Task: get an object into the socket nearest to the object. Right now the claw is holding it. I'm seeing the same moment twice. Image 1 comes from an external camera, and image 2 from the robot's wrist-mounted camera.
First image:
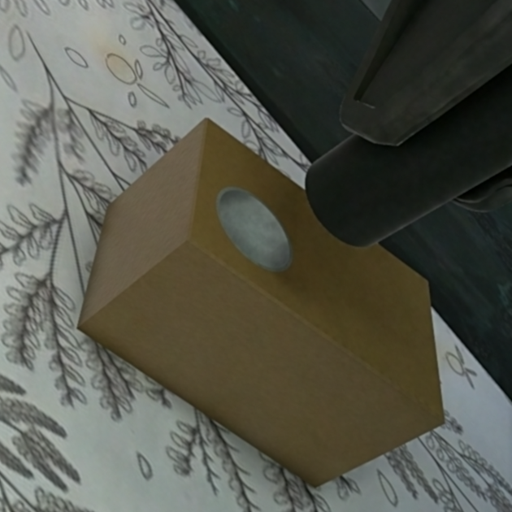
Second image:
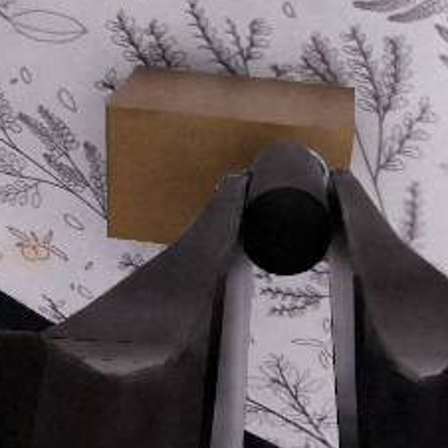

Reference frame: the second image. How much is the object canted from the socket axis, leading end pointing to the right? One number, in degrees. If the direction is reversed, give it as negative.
-2.7
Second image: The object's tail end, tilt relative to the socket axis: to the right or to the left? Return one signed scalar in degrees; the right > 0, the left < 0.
2.7
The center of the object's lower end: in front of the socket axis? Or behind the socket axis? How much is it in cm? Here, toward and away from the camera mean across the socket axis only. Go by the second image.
in front, 0.88 cm
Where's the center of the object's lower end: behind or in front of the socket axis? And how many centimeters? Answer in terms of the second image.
in front, 0.88 cm
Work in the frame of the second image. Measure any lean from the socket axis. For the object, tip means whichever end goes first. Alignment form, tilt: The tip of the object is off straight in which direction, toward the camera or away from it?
The tip is off straight by 11.7° away from the camera.
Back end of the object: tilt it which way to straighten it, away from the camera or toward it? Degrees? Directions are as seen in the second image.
Away from the camera, 11.7°
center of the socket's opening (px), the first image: [254, 228]
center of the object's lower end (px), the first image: [343, 202]
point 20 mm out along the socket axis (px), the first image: [344, 159]
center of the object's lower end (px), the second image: [285, 178]
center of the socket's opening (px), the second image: [292, 179]
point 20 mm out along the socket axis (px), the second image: [285, 220]
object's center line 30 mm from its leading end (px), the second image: [285, 221]
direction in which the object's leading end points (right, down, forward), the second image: [-0.05, -0.22, 0.97]
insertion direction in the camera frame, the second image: [0.03, -0.40, 0.91]
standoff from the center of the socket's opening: 1.87 cm
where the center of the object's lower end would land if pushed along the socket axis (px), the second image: [291, 142]
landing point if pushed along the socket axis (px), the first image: [256, 266]
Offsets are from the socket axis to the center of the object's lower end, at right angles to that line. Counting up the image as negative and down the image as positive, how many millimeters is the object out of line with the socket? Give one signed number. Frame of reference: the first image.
+5.1 mm
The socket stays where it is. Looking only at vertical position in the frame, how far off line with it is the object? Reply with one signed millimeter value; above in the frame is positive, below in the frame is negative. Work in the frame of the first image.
-5.1 mm
